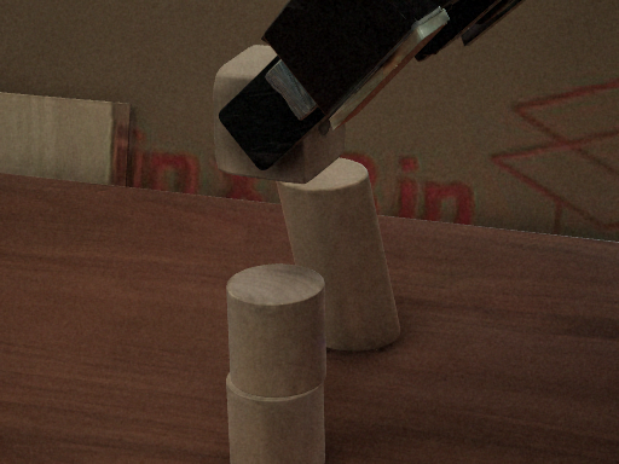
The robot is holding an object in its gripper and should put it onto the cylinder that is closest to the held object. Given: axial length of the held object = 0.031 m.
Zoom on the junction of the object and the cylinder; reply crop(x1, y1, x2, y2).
crop(130, 120, 360, 350)
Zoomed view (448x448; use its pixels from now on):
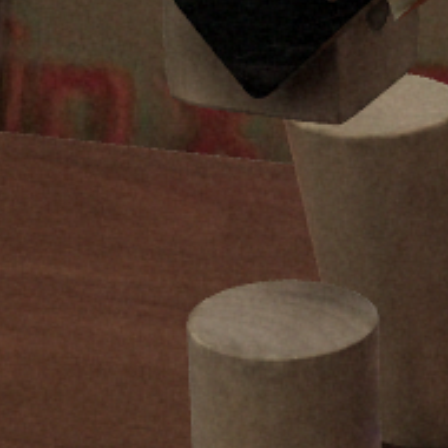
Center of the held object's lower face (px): (292, 84)
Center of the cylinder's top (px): (282, 317)
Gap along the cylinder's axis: 34.1 mm
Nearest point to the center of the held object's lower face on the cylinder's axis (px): (274, 106)
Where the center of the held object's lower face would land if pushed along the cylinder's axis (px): (299, 293)

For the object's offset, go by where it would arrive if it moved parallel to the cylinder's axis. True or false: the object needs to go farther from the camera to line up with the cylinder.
False

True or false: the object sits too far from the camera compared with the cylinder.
True

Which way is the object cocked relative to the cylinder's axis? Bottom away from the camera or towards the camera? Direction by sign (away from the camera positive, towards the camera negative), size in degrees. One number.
-1

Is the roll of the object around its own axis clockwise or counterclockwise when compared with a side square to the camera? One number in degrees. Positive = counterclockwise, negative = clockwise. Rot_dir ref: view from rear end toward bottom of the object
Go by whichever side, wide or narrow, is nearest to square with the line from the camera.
-26
